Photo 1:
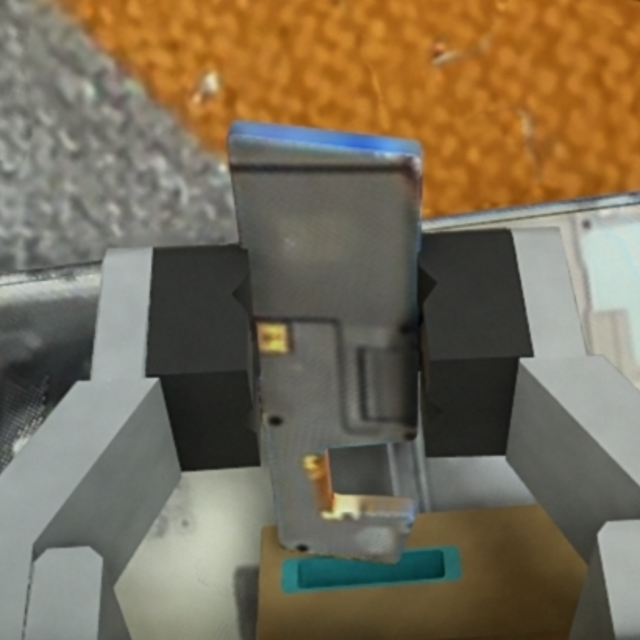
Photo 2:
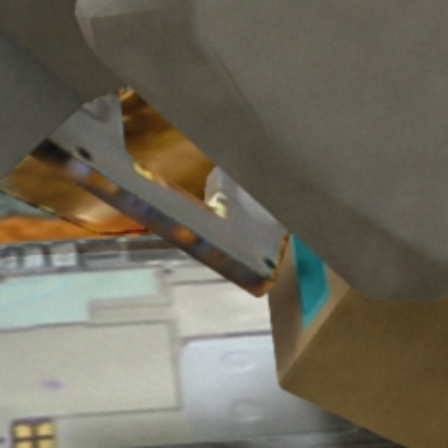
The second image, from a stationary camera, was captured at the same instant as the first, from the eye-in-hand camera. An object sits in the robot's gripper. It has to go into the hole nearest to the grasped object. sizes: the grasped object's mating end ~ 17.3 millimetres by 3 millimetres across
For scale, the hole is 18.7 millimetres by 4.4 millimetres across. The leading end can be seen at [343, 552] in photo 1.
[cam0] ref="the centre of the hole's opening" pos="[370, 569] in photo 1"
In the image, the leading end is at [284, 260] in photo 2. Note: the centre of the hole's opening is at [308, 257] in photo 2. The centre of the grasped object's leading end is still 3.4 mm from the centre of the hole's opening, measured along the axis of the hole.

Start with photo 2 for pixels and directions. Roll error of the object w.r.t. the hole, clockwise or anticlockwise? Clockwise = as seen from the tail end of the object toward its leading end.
Clockwise
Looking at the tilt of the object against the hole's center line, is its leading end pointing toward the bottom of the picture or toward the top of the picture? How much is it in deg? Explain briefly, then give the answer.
Leading end at [284, 260]
20 mm back along its center line: [135, 162]
If it were straight, that would be at [126, 183]
The difference has a component of 22.6 px toward the top of the picture
At about 9.3 px/mm, that's 22.6 / 9.3 = 2.4 mm
Its tail end leans asin(2.4 / 20) = 7° that way, so its leading end points toward the bottom of the picture
Answer: 7 degrees down
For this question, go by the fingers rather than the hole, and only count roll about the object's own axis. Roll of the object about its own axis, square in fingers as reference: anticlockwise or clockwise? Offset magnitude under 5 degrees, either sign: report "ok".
Clockwise
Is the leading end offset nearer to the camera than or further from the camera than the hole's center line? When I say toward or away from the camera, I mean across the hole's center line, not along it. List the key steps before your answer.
Photo 2: leading end at [284, 260], hole at [308, 257]
Photo 1: leading end at [343, 552], hole at [370, 569]
Let g be the gap along the axis, d the offset away from photo 2's camera, and s the offset downward in photo 2
s ≈ 1.4 mm
In photo 2 it looks 2.3 mm out along the axis: 0.94 g + 0.34 d = 2.3
In photo 1 it looks -3.0 mm across the axis (right is positive): 0.93 d - 0.36 s = -3.0
Solving: g = 3.4 mm, d = -2.7 mm
Answer: Nearer
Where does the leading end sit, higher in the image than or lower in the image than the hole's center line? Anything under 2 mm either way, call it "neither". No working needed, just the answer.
neither
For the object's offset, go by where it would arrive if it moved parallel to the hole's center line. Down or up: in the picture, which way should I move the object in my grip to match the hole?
up
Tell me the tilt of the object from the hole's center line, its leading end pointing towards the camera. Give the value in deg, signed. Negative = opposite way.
+3
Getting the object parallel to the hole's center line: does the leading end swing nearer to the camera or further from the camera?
Further
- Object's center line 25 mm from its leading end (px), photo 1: [339, 423]
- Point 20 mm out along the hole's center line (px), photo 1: [352, 459]
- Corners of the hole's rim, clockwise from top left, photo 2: [312, 199], [326, 289], [304, 318], [292, 228]
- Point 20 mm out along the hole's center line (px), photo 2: [153, 181]
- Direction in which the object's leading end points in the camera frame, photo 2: [0.79, 0.52, 0.33]
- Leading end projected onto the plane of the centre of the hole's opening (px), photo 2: [310, 273]
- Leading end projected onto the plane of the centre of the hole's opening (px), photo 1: [347, 570]
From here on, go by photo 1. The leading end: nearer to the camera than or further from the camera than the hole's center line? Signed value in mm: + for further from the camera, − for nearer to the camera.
+0.4
